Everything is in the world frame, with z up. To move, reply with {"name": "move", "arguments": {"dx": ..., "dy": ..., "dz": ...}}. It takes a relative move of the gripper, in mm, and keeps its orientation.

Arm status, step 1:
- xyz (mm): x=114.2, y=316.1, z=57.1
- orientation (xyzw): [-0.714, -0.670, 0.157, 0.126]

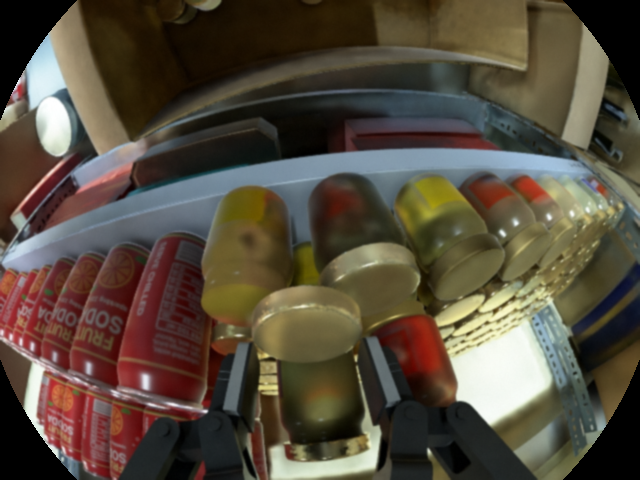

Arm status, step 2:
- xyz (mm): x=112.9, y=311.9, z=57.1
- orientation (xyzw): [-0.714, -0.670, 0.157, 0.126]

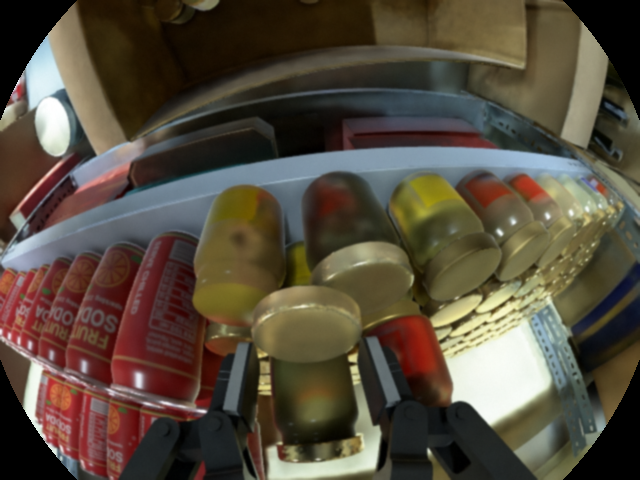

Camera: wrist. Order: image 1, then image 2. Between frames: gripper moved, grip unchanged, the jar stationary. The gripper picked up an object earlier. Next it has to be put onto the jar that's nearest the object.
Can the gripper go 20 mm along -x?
{"name": "move", "arguments": {"dx": -20.0, "dy": 0.0, "dz": 0.0}}
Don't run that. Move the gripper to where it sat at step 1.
{"name": "move", "arguments": {"dx": 1.3, "dy": 4.2, "dz": 0.0}}
